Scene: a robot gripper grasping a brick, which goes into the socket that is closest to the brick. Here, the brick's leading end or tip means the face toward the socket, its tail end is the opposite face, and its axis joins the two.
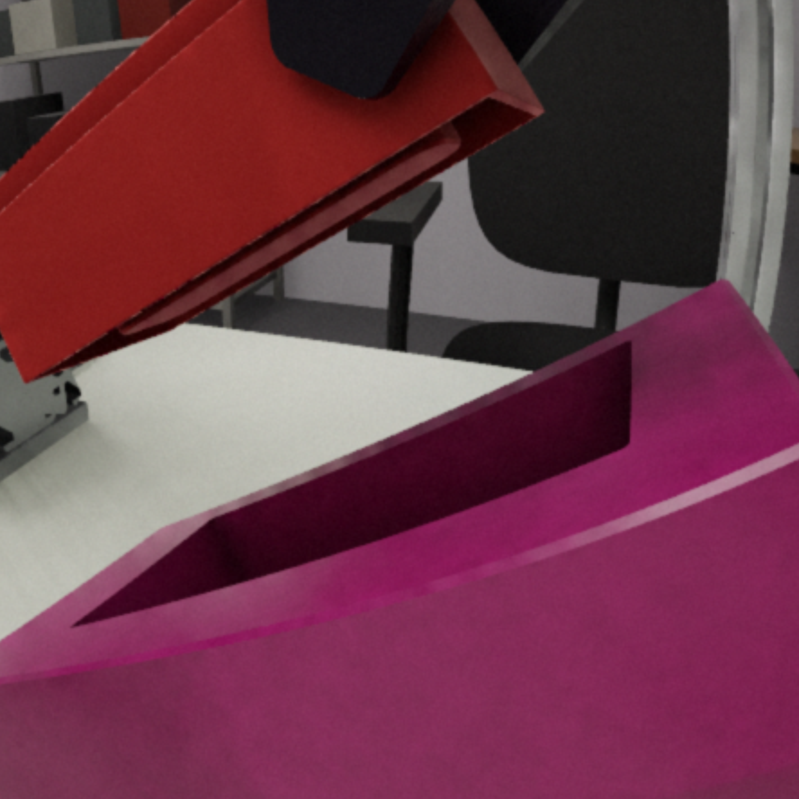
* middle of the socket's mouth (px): x=350, y=498
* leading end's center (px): x=282, y=248
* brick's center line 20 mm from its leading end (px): x=200, y=99
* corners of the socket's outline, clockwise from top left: x=67, y=628, x=211, y=518, x=631, y=339, x=629, y=445
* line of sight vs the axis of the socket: 77°
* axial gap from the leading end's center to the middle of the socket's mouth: 28 mm
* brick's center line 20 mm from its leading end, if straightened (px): x=195, y=102
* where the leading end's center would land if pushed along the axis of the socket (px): x=397, y=465
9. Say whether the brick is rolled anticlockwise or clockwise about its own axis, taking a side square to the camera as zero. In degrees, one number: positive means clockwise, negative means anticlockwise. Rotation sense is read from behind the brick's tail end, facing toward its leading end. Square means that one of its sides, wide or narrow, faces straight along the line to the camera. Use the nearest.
+27
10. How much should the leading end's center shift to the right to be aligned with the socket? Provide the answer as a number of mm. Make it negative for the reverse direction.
-6
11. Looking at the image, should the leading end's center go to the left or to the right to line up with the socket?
left
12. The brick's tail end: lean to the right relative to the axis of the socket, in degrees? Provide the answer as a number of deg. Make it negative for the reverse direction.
+2
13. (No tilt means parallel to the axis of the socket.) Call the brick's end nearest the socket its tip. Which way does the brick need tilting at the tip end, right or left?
Right
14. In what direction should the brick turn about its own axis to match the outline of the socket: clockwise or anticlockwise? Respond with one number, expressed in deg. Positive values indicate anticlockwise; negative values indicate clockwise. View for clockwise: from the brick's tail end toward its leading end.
+1
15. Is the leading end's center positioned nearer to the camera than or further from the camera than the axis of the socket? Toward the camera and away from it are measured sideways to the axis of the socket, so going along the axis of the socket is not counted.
further
